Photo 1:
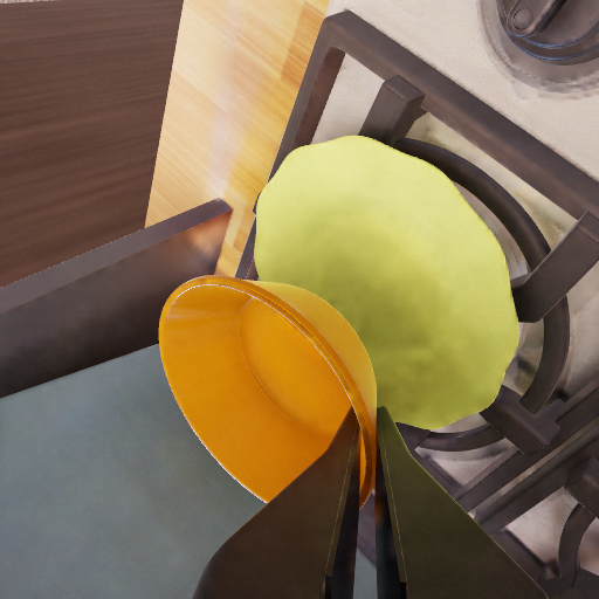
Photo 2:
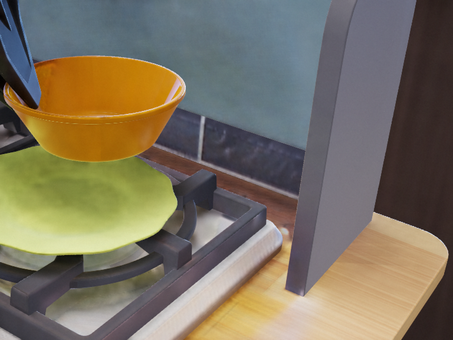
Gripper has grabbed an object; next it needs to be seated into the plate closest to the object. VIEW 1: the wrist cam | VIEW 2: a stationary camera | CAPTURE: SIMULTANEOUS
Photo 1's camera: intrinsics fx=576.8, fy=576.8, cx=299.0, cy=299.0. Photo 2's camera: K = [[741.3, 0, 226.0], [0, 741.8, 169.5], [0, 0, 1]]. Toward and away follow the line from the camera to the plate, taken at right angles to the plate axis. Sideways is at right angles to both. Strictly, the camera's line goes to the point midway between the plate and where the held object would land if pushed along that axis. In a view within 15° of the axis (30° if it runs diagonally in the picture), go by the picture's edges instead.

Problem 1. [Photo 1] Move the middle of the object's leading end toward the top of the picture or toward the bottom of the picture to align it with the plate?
up

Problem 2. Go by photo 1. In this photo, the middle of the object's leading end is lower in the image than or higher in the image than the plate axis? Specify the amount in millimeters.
lower, 6 mm

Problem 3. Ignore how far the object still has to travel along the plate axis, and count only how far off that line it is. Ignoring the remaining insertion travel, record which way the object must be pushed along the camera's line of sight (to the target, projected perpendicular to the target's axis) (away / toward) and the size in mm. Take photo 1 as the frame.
Toward, 15 mm

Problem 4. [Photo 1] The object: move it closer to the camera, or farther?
Closer

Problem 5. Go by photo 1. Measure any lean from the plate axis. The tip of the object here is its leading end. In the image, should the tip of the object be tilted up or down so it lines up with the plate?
down

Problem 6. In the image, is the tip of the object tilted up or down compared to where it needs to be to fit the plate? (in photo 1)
up
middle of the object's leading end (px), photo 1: (306, 359)
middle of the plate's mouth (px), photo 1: (361, 298)
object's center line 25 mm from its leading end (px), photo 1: (255, 403)
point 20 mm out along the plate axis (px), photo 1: (323, 325)
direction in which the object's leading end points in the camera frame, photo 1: [0.60, -0.44, 0.67]
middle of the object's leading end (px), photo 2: (98, 138)
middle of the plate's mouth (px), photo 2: (75, 192)
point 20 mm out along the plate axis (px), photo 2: (74, 152)
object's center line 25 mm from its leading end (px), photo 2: (95, 86)
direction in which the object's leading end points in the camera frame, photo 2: [-0.04, 0.90, 0.43]
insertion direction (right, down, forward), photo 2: [-0.08, 0.88, 0.47]
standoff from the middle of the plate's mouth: 21 mm
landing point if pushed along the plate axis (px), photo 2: (98, 178)
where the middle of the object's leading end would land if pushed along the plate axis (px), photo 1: (344, 331)

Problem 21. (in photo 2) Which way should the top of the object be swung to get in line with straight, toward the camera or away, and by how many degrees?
Toward the camera, 3°

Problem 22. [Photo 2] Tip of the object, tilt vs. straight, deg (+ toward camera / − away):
3°
